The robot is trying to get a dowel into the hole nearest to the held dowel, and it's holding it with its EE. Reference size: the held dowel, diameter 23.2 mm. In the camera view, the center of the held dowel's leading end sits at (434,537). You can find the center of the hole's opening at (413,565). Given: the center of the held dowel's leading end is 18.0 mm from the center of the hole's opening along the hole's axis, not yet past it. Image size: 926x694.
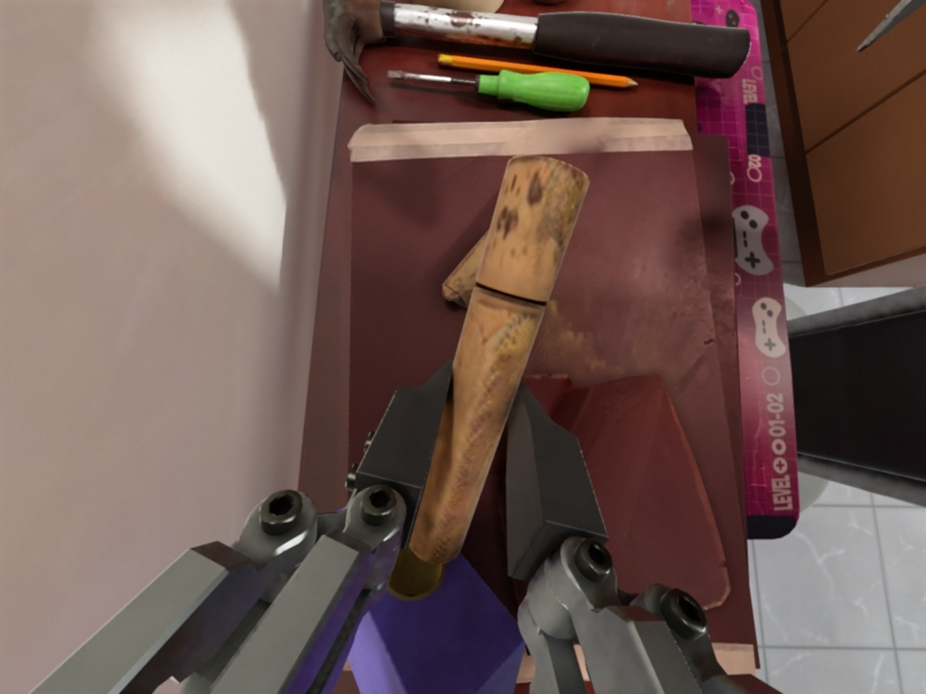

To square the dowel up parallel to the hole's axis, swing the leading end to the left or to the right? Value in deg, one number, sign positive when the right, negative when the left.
8

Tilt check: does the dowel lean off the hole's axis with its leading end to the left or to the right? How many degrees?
Left, 8°

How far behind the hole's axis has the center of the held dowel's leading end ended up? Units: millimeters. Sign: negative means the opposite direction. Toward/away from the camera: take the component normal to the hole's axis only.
-1.4

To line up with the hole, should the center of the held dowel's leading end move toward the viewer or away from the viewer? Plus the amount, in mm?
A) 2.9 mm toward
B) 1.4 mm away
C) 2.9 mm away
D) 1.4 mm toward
B

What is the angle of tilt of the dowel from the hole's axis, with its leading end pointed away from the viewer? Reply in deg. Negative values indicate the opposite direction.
1

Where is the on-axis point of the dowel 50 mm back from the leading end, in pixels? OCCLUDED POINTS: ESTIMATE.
(465,437)

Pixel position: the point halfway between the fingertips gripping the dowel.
(482,373)

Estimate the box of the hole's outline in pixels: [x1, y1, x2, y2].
[383, 540, 441, 596]

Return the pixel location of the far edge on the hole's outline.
(416,540)

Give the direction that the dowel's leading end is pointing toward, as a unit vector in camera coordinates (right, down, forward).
[-0.26, 0.92, 0.30]

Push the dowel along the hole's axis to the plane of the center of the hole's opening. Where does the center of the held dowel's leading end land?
(431,569)

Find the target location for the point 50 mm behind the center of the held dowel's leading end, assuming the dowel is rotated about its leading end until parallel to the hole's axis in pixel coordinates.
(446,432)
